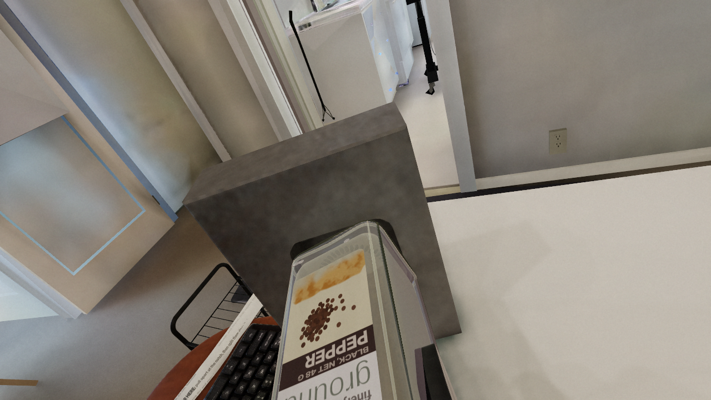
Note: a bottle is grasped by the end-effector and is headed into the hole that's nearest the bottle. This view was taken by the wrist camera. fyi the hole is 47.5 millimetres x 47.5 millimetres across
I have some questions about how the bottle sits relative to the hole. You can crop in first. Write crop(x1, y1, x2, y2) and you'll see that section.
crop(130, 20, 510, 400)
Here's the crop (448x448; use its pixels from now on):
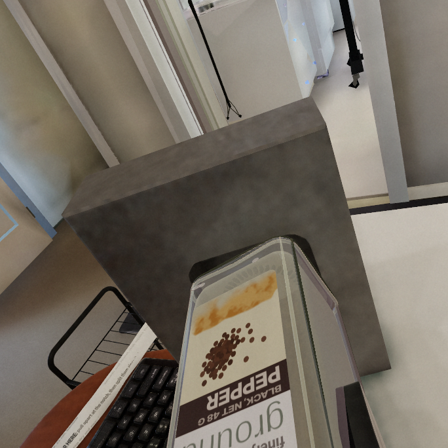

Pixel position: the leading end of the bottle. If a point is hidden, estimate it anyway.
(265, 292)

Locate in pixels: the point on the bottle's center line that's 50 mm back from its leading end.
(276, 424)

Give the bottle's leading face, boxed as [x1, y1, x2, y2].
[184, 226, 341, 347]

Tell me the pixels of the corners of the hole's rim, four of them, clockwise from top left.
(181, 267), (304, 228), (334, 313), (229, 343)

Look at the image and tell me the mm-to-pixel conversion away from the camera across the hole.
1.8

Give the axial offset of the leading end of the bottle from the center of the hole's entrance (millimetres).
7.6 mm

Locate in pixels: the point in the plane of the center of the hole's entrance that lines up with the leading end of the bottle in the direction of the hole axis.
(264, 278)

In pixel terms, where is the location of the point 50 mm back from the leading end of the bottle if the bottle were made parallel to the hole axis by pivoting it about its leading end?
(278, 430)

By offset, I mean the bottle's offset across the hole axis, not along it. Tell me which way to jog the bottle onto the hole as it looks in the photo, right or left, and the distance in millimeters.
Left, 1.0 millimeters

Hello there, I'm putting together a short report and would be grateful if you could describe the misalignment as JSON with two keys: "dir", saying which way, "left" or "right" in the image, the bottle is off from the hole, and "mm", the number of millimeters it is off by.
{"dir": "right", "mm": 1.0}

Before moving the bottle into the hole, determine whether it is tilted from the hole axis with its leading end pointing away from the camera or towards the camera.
away

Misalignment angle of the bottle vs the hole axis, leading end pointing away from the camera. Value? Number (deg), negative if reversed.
+3

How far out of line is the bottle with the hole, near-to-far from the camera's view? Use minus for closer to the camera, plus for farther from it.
-7.1 mm

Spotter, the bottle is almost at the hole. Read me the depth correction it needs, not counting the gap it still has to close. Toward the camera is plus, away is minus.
-7.1 mm

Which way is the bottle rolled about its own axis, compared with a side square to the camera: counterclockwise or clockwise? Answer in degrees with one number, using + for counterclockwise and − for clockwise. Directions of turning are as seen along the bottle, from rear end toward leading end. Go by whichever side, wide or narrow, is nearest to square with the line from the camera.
+27

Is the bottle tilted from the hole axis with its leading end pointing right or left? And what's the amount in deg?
0°

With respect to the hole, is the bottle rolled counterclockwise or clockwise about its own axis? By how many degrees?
counterclockwise, 12°

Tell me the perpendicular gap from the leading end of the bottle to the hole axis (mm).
7.2 mm
